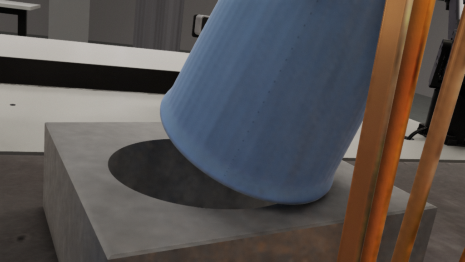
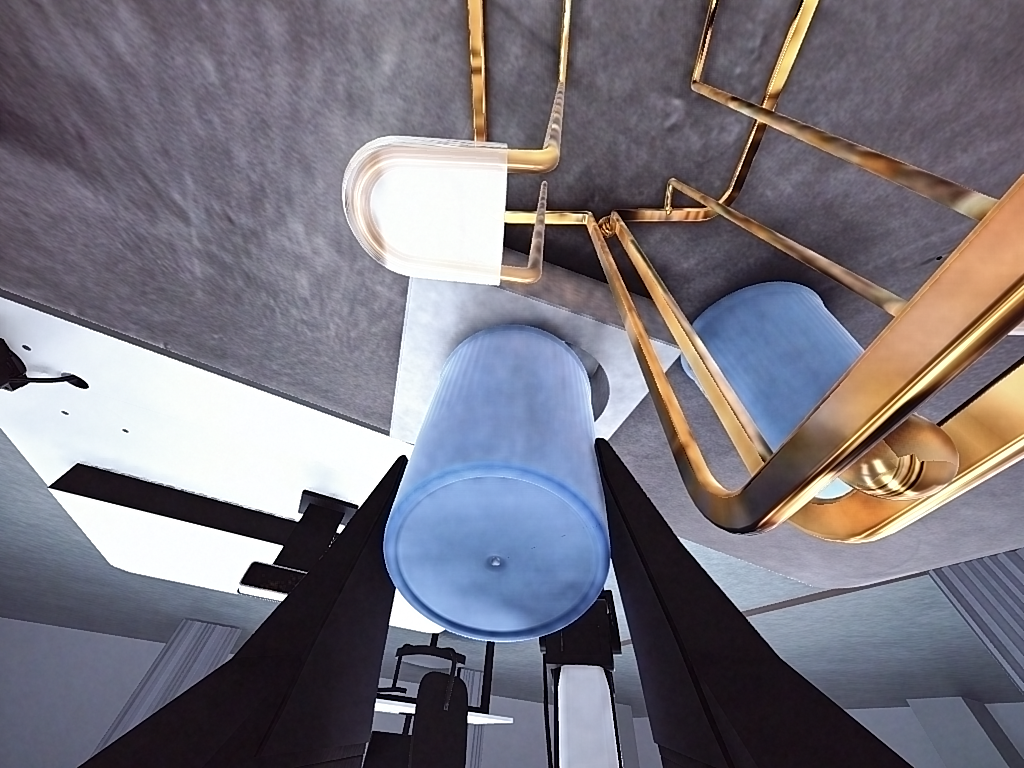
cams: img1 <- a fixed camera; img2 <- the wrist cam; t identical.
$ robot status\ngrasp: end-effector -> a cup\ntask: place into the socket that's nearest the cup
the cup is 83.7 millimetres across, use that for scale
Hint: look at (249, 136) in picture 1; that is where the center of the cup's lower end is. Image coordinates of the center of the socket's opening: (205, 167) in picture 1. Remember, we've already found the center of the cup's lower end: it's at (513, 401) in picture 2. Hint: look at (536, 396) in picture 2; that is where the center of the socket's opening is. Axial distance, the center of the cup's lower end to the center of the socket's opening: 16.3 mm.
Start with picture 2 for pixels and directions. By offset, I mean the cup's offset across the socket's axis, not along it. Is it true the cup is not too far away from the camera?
Yes
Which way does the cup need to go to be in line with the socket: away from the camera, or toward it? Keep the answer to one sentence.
It needs to go away from the camera.
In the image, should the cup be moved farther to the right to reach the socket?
Yes
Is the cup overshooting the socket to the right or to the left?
left
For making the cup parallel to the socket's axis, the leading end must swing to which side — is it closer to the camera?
Yes
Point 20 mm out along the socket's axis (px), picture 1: (211, 124)
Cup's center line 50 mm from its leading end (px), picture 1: (301, 38)
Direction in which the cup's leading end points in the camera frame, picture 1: [-0.39, 0.78, 0.49]
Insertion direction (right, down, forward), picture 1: [-0.13, 0.96, 0.25]
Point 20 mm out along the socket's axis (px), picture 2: (536, 421)
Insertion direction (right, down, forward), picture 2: [0.07, -0.66, 0.75]
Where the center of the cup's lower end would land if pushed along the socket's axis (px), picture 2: (515, 381)
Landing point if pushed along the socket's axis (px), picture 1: (244, 170)
